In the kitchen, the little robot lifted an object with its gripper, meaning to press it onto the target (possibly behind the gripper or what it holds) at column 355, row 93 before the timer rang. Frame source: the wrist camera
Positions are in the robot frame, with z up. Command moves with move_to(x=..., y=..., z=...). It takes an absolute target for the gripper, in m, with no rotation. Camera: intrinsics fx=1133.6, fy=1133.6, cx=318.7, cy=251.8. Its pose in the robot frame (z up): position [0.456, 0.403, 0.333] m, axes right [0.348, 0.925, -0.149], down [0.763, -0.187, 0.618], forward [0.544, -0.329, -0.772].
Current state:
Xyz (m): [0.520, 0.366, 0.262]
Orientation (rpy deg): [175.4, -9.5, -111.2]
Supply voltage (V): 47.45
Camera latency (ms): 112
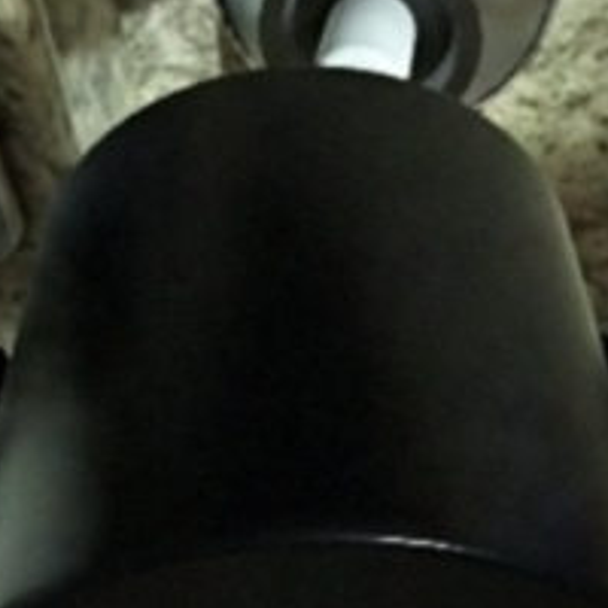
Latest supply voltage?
47.45 V
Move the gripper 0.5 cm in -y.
move_to(x=0.520, y=0.361, z=0.262)
